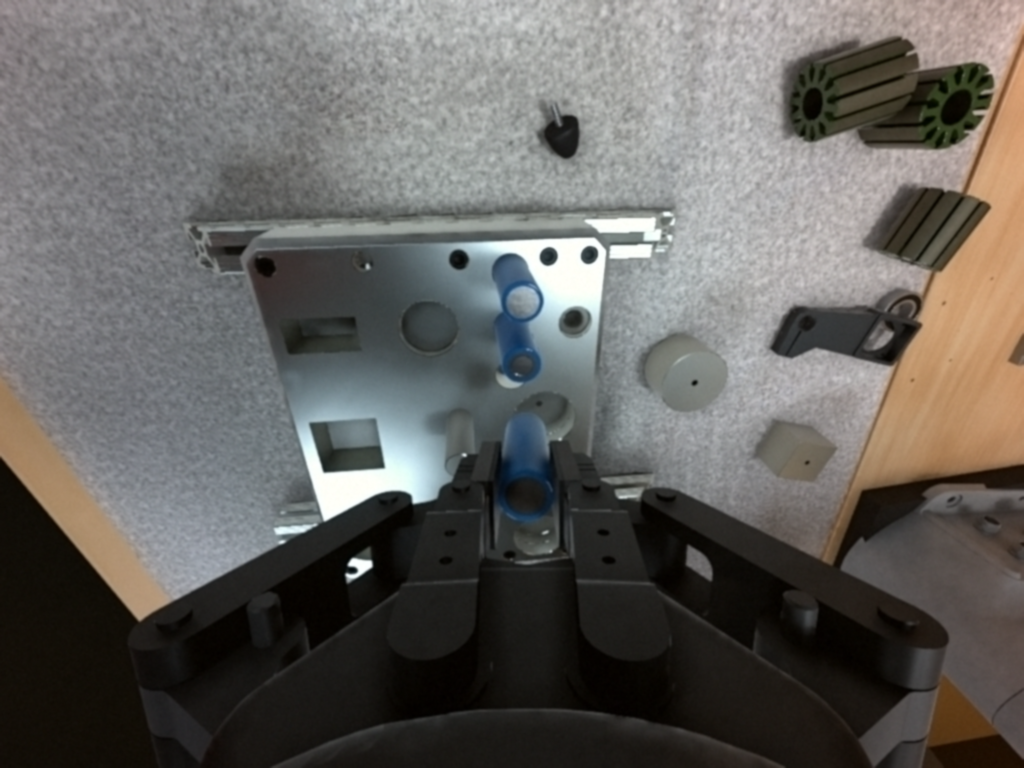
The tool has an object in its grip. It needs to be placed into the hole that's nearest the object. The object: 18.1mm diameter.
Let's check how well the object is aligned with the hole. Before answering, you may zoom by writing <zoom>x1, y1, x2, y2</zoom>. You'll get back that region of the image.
<zoom>400, 290, 690, 580</zoom>
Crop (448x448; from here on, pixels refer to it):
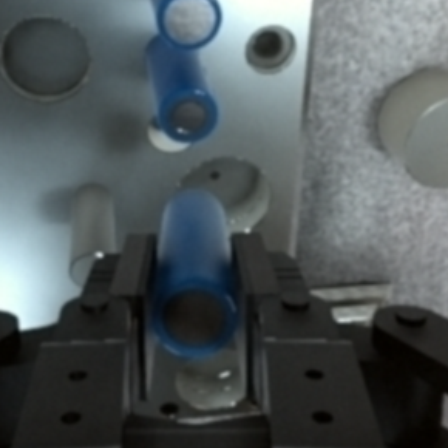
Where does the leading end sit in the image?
(194, 217)
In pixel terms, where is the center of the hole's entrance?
(172, 130)
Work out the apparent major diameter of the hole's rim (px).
50
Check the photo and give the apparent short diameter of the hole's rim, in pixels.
43
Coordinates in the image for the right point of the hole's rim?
(197, 124)
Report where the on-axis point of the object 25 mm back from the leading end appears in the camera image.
(194, 249)
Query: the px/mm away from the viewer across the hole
2.4
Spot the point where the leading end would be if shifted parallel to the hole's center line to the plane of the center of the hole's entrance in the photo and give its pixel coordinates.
(172, 128)
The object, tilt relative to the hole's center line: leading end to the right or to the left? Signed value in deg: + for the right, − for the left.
4.3
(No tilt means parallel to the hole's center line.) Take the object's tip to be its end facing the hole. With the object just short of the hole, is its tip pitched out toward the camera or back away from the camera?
Back away from the camera
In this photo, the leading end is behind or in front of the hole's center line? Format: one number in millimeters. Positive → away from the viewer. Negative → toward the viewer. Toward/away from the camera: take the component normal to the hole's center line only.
-1
